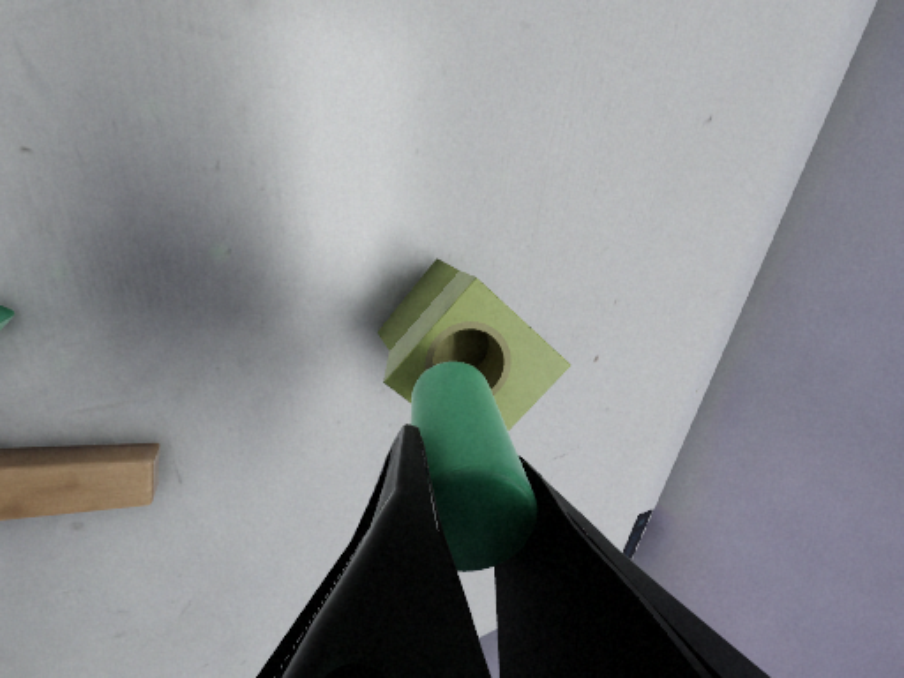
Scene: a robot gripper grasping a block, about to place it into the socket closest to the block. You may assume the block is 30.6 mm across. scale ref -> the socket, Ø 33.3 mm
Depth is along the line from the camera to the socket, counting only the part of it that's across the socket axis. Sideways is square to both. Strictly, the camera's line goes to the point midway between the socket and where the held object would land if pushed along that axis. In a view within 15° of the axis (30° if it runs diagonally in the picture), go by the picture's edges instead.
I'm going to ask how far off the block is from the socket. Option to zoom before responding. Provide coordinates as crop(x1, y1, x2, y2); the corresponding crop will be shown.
crop(330, 260, 610, 540)
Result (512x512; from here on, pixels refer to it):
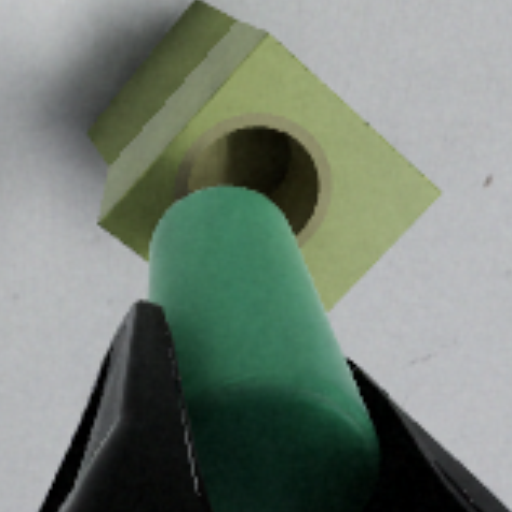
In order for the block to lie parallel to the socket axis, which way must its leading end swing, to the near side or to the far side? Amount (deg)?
4° to the far side
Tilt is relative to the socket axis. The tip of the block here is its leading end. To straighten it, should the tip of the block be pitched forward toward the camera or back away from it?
The tip should be pitched back away from the camera.
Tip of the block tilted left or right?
Right
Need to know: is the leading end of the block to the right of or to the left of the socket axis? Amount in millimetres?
12 mm left
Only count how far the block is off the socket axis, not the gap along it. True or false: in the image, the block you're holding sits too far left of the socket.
True
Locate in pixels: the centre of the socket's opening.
(253, 191)
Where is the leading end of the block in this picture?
(221, 249)
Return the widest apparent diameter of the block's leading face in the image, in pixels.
143
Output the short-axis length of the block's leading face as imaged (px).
126
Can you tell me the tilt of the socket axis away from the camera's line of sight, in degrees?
20
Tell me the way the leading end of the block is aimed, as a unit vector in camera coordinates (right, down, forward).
[-0.08, -0.32, 0.94]
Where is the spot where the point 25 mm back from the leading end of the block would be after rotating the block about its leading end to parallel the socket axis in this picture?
(237, 305)
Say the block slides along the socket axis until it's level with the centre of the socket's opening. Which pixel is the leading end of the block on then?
(210, 212)
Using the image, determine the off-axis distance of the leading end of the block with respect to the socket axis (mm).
12
